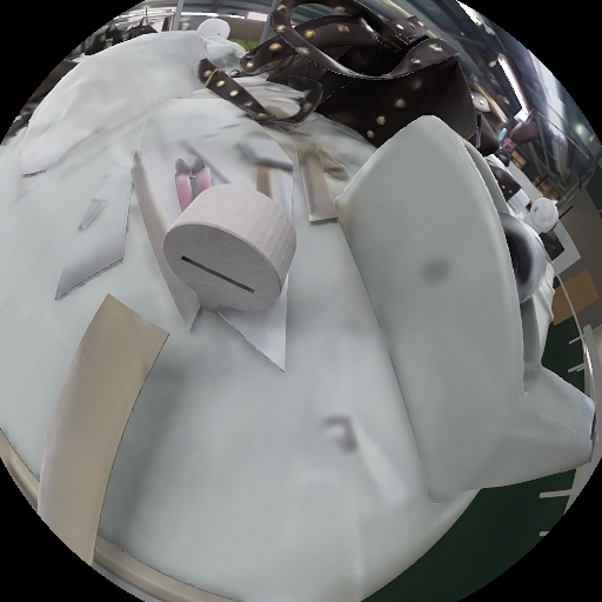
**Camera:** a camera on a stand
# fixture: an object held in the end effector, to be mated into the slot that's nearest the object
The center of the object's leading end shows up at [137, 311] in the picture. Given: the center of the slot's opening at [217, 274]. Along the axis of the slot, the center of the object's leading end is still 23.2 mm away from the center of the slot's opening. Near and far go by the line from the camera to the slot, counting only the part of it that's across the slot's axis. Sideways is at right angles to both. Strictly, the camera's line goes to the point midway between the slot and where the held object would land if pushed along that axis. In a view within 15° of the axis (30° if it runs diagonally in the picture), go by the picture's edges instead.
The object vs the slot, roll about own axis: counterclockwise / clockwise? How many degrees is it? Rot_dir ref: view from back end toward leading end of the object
counterclockwise, 5°
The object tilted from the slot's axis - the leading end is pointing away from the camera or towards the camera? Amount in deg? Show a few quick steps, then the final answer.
Leading end at [137, 311]
30 mm back along its center line: [98, 393]
If it were straight, that would be at [99, 395]
The difference has a component of 1.4 px away from the camera
At about 0.53 px/mm, that's 1.4 / 0.53 = 2.6 mm
Its back end leans asin(2.6 / 30) = 5° that way, so its leading end points towards the camera
Answer: towards, 5°
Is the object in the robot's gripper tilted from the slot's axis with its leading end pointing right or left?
right
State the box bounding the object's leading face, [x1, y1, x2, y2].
[108, 292, 171, 331]
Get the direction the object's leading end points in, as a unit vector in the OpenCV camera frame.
[0.31, -0.82, 0.48]
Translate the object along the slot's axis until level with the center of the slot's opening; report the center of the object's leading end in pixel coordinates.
[170, 257]
